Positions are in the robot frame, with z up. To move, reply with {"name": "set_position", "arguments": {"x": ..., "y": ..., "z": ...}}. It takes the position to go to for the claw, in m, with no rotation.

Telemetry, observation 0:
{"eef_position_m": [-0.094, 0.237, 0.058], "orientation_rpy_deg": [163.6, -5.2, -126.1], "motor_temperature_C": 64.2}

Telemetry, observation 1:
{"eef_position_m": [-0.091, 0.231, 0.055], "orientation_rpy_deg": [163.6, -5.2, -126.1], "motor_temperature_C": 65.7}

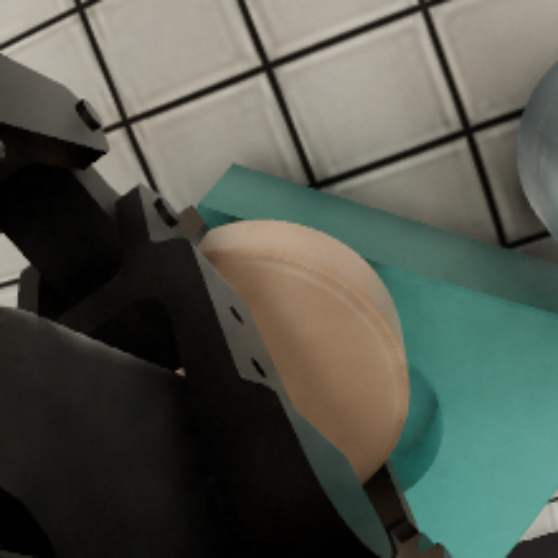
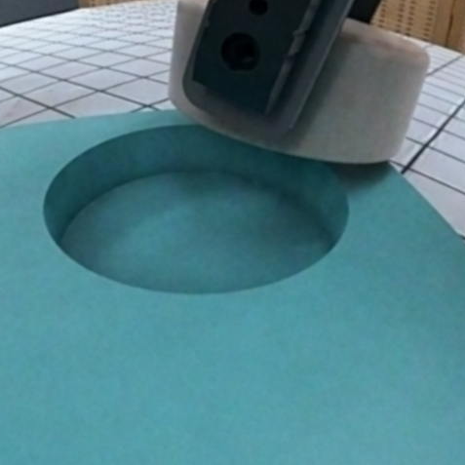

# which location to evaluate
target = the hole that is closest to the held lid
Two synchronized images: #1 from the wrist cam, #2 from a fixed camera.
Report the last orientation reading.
[163.6, -5.2, -126.1]

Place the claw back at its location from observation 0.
{"name": "set_position", "arguments": {"x": -0.094, "y": 0.237, "z": 0.058}}

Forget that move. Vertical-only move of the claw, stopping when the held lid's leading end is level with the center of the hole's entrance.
{"name": "set_position", "arguments": {"x": -0.091, "y": 0.231, "z": 0.046}}

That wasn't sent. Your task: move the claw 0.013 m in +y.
{"name": "set_position", "arguments": {"x": -0.091, "y": 0.244, "z": 0.055}}
